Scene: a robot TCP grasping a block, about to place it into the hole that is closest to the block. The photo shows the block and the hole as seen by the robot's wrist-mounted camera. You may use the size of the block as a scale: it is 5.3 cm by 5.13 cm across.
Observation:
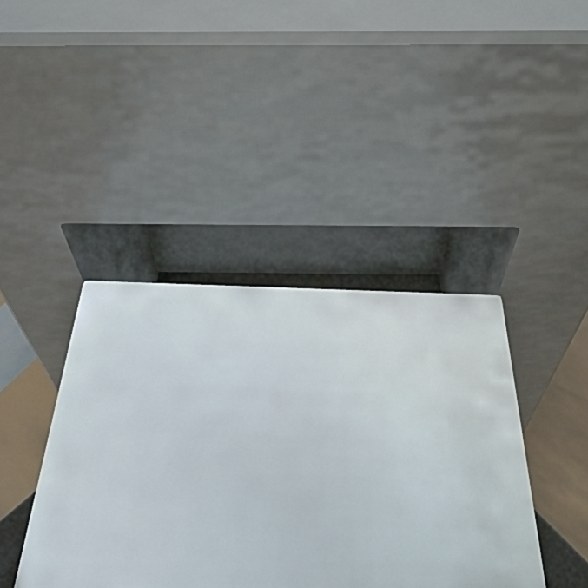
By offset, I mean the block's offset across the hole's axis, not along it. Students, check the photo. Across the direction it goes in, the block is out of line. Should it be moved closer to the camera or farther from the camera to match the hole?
Closer
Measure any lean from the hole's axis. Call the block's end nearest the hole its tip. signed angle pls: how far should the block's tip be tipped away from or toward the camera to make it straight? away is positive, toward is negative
+4°
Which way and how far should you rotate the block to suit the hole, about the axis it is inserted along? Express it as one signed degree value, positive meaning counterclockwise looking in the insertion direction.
+2°
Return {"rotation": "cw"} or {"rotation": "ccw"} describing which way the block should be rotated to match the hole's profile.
{"rotation": "ccw"}
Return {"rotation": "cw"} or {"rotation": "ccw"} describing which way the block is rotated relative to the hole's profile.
{"rotation": "cw"}
